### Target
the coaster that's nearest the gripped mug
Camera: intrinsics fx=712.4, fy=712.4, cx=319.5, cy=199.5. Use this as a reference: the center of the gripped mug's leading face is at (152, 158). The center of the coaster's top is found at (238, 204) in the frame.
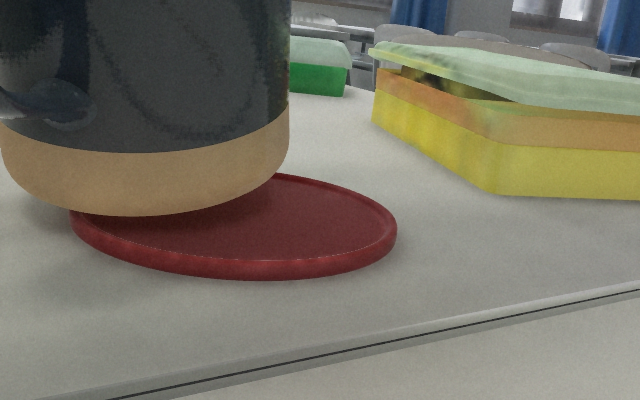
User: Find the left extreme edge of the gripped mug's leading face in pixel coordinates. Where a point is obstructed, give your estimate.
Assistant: (17, 160)
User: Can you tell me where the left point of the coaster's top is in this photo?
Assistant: (69, 195)
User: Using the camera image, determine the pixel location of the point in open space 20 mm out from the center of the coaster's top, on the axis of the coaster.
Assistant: (243, 134)
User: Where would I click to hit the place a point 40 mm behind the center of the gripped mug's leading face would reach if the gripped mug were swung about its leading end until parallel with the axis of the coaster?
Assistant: (158, 14)
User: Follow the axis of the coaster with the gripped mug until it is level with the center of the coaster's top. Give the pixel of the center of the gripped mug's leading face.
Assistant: (151, 189)
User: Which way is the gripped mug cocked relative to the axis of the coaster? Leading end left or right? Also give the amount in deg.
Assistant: right, 5°
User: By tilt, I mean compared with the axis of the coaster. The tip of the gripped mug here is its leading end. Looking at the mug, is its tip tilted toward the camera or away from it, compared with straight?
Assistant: away
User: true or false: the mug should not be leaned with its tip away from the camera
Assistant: true
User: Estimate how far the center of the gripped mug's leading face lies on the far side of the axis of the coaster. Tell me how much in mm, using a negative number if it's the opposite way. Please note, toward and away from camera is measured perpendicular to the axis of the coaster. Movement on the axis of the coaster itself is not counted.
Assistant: 11.2
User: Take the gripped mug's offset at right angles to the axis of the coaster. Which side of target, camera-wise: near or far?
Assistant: Far.
